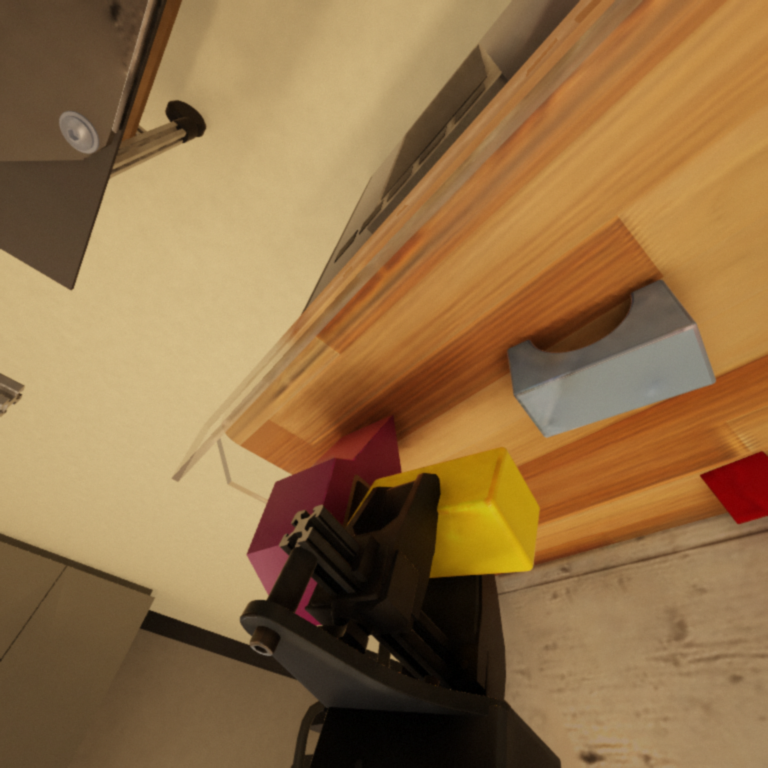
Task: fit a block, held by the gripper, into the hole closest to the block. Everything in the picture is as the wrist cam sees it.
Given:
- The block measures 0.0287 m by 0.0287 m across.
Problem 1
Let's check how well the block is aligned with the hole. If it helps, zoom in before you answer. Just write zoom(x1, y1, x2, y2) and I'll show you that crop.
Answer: zoom(310, 390, 630, 710)
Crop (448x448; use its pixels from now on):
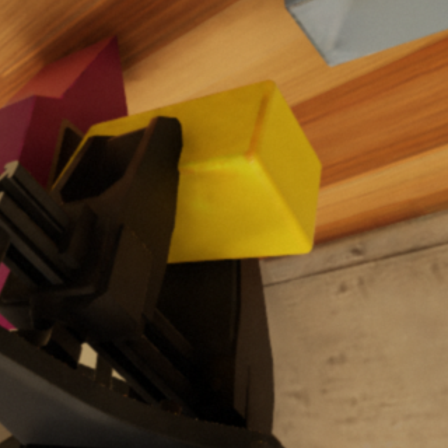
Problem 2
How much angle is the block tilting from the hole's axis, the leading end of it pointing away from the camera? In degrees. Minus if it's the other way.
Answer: 3.0
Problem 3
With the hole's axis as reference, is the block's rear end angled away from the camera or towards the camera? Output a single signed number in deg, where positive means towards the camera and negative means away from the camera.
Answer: 3.0
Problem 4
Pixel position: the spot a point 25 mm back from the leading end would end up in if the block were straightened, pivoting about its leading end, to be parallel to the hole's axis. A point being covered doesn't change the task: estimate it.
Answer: (167, 174)
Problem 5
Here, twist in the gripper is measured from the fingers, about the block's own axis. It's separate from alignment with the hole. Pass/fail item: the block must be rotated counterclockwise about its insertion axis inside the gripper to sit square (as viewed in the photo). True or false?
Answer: True
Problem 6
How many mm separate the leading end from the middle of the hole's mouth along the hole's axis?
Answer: 2 mm
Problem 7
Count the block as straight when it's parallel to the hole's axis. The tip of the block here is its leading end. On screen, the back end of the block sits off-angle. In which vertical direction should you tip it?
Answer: Up
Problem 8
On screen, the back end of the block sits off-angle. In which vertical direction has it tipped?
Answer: Down
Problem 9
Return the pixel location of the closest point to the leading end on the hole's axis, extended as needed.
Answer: (95, 194)
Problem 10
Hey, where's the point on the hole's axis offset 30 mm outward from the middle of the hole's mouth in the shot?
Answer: (176, 172)
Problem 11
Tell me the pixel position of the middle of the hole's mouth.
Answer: (89, 195)
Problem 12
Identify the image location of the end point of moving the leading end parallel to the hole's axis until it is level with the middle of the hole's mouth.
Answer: (89, 195)
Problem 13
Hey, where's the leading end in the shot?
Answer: (95, 193)
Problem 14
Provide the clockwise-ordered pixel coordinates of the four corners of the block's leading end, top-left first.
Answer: (89, 123), (137, 194), (101, 270), (45, 193)
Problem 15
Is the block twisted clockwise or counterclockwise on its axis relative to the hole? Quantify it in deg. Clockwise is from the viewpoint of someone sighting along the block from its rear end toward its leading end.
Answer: 18.3 degrees clockwise
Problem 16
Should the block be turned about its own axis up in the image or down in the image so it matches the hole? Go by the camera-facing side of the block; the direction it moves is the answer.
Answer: Down
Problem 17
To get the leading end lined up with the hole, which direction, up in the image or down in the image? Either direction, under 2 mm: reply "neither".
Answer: neither
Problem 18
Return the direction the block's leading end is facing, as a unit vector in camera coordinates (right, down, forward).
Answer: [-0.76, 0.33, 0.56]
